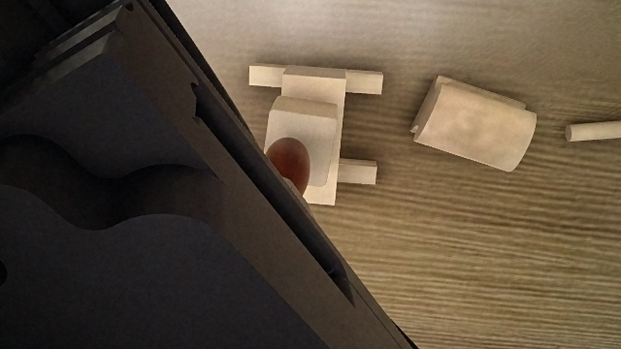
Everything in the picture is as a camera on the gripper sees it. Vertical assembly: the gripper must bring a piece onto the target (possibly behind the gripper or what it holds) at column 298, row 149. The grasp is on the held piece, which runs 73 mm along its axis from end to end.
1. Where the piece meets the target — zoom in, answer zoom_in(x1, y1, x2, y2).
zoom_in(210, 50, 390, 230)
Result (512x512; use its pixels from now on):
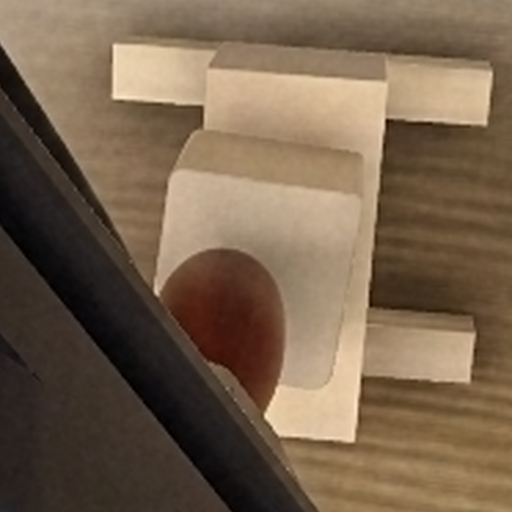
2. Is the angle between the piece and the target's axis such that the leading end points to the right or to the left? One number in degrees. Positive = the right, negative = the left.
-2
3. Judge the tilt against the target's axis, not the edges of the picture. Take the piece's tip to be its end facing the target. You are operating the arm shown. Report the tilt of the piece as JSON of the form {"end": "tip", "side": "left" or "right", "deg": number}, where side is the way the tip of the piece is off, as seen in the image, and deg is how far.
{"end": "tip", "side": "left", "deg": 2}
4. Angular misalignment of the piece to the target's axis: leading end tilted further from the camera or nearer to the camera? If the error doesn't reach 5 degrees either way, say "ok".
ok
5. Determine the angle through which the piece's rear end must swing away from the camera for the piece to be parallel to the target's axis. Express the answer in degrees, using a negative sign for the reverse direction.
-2
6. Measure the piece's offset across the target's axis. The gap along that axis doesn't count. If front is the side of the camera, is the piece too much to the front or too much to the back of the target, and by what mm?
Too much to the back, 3.2 mm.
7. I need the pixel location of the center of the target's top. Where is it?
(251,281)
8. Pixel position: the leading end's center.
(222,300)
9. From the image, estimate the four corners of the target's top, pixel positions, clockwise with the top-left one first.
(171,163), (365,196), (328,394), (143,363)
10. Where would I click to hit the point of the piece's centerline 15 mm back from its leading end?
(216,339)
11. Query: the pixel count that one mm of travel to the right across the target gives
6.9
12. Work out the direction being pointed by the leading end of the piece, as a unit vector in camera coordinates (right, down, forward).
[0.02, -0.38, 0.92]
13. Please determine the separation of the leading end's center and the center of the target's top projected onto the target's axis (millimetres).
1.8
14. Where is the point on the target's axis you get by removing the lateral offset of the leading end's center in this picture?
(251,285)
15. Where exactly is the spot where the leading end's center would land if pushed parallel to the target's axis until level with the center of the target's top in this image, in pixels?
(224,296)
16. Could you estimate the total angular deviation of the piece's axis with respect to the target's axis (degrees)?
3
